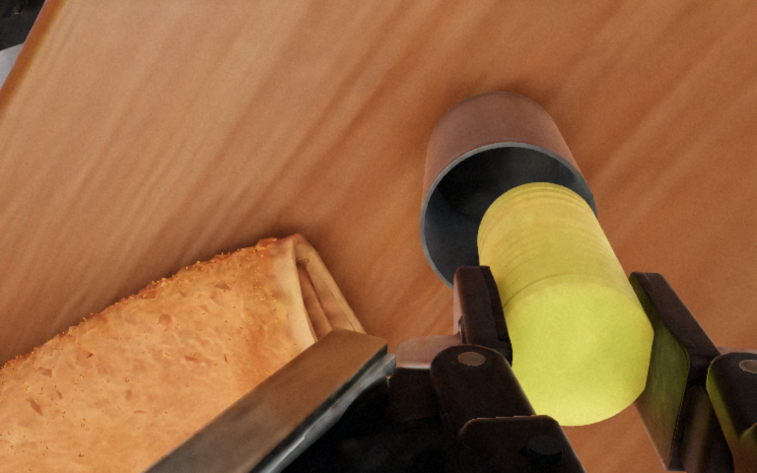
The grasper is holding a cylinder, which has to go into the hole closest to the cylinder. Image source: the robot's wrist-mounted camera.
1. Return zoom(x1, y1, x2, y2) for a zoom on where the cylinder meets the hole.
zoom(367, 40, 757, 430)
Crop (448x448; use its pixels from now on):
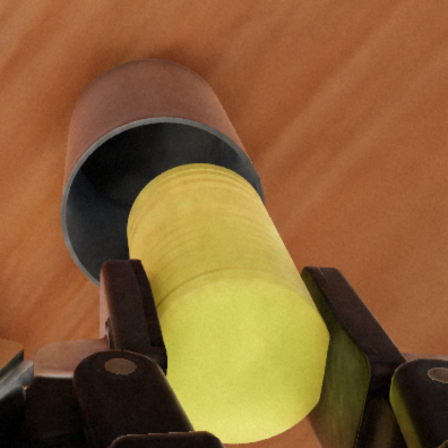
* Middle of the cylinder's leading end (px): (196, 228)
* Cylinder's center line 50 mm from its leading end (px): (229, 337)
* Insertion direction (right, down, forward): [0.08, -0.37, 0.93]
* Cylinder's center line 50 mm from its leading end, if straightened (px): (226, 340)
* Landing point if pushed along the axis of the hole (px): (195, 225)
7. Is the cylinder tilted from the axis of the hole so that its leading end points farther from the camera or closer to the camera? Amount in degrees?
Farther, 1°
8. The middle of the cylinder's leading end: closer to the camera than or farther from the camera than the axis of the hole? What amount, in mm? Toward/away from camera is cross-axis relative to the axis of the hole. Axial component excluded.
Farther, 4.1 mm
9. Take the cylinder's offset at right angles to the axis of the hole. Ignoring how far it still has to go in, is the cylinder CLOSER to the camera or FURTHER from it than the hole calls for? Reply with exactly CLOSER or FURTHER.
FURTHER
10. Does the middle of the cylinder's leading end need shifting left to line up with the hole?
Yes
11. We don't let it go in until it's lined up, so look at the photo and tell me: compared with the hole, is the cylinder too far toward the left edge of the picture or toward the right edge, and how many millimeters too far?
Toward the right edge, 6.5 mm
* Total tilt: 1°
